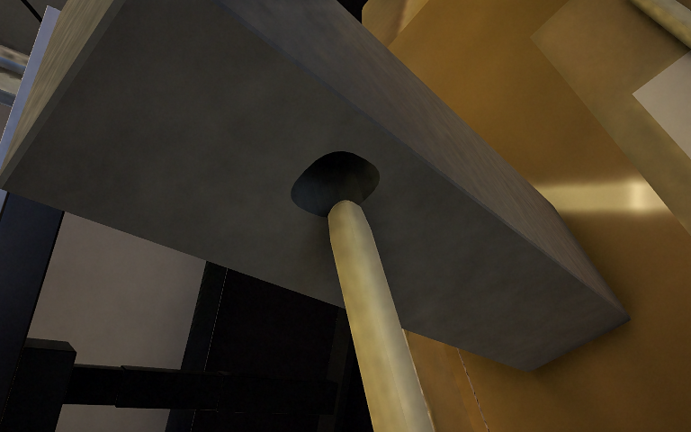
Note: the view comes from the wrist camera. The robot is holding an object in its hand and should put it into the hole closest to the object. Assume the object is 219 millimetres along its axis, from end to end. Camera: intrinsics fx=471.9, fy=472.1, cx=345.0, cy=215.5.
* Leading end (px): (343, 207)
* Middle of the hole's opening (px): (335, 186)
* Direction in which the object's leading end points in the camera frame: [-0.22, -0.81, 0.54]
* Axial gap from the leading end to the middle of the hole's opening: 1.3 mm
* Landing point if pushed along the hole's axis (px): (340, 198)
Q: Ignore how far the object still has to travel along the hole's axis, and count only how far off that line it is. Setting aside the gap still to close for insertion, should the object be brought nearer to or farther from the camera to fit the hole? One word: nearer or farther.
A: nearer
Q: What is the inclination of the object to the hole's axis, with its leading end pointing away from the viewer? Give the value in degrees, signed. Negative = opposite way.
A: -7
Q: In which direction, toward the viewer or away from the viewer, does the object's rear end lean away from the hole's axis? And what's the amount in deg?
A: 7° away
